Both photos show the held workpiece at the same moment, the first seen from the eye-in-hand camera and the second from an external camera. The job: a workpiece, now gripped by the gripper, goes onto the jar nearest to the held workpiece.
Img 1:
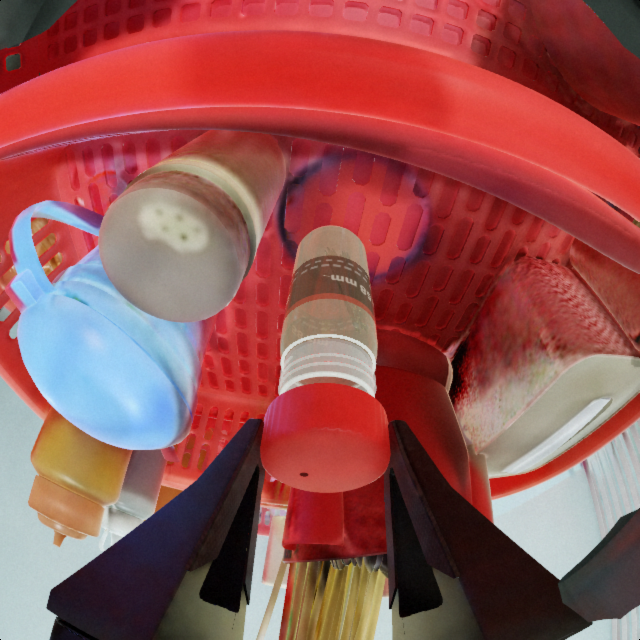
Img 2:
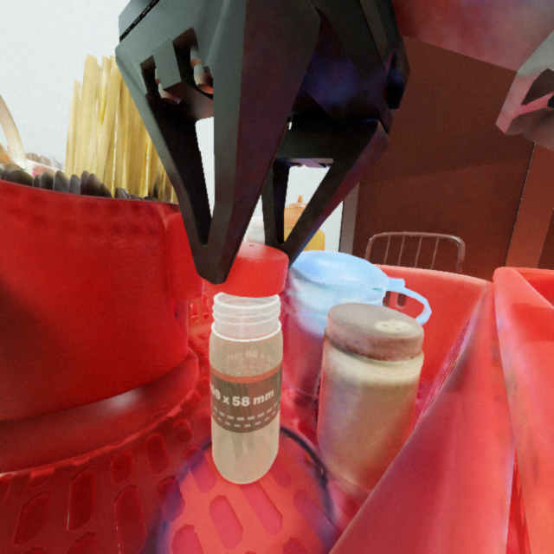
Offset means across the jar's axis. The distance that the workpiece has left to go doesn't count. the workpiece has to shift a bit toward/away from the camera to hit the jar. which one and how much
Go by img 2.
toward, 2 mm
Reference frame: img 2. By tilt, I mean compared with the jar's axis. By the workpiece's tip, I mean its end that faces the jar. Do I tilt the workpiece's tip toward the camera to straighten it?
Yes.
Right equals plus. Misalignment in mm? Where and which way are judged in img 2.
-2 mm
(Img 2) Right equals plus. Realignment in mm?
2 mm
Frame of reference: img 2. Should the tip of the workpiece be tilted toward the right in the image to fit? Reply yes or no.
yes
